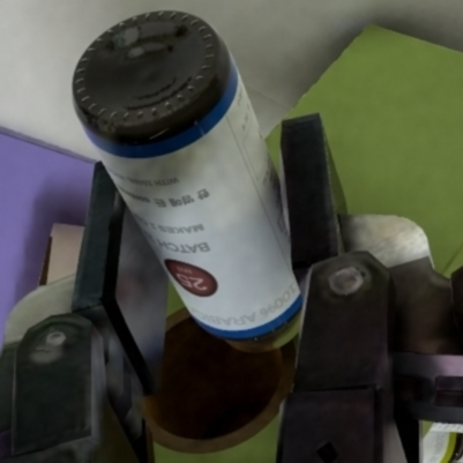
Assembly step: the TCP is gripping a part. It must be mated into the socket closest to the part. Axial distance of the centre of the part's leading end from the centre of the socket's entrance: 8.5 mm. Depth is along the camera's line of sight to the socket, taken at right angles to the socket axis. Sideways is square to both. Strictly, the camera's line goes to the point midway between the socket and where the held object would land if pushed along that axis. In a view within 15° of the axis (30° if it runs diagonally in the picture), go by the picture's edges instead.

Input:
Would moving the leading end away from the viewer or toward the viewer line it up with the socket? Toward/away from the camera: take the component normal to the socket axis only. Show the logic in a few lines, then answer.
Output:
Leading end at (261, 309), socket at (210, 371)
Gap along the axis ≈ 8.5 mm
Pushed straight in, it lands at (271, 334)
Its miss has a component of 7.7 px away from the viewer
Scale that way ≈ 4.24 px/mm
Offset = 7.7 / 4.24 = 1.8 mm
Answer: Toward

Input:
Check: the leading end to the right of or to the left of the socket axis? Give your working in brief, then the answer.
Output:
Leading end at (261, 309), socket at (210, 371)
Gap along the axis ≈ 8.5 mm
Pushed straight in, it lands at (271, 334)
Its miss has a component of 71.1 px to the right
Scale that way ≈ 5.12 px/mm
Offset = 71.1 / 5.12 = 13.9 mm
Answer: Right

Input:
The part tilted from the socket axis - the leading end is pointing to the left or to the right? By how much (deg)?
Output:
Right, 2 degrees

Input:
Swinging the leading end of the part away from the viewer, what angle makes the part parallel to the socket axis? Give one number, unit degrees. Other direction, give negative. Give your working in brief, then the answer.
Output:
Leading end at (261, 309)
50 mm back along its center line: (185, 150)
If it were straight, that would be at (189, 132)
The difference has a component of 14.4 px toward the viewer
At about 4.34 px/mm, that's 14.4 / 4.34 = 3.3 mm
Its tail end leans asin(3.3 / 50) = 4° that way, so its leading end points away from the viewer
Answer: -4
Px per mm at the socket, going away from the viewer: 4.3
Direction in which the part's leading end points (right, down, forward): [0.25, 0.63, 0.74]
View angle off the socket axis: 35 degrees
